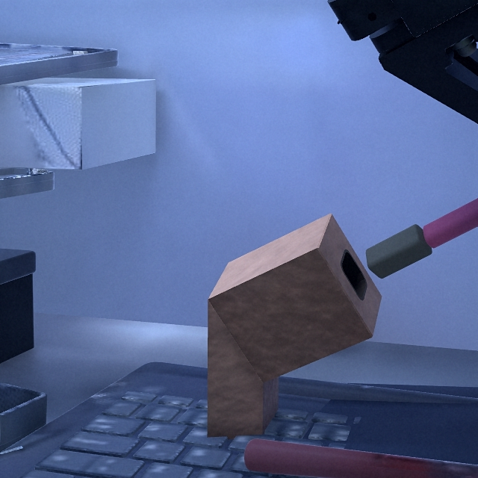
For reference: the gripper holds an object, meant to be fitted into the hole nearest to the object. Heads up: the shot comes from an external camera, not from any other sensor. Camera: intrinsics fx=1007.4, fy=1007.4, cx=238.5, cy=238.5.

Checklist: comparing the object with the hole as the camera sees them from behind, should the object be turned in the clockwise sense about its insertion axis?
Yes
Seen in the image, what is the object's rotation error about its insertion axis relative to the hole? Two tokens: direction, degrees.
anticlockwise 27
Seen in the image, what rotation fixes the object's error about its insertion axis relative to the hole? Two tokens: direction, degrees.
clockwise 27
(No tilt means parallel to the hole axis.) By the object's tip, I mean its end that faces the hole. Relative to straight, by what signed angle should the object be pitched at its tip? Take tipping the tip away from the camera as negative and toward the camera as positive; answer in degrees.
+5°
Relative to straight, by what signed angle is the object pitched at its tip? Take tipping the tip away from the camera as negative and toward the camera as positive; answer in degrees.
-5°
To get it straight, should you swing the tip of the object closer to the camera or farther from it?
closer
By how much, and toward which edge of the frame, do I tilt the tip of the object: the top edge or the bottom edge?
3° toward the top edge
